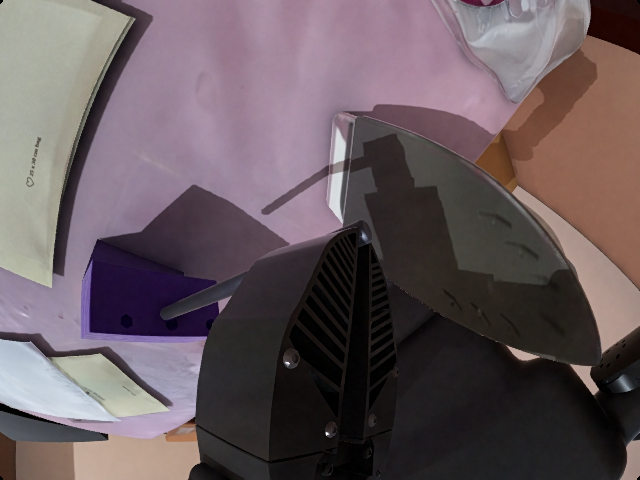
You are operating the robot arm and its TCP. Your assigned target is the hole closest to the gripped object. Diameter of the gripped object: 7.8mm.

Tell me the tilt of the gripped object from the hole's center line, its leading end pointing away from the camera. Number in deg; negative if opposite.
-1
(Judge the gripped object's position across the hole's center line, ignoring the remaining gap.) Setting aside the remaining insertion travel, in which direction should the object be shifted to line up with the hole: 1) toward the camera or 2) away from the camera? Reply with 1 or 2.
2
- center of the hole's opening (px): (171, 324)
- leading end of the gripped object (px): (164, 313)
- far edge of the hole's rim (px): (177, 321)
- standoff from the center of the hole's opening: 8.9 mm
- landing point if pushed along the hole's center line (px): (159, 316)
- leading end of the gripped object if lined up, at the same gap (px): (177, 322)
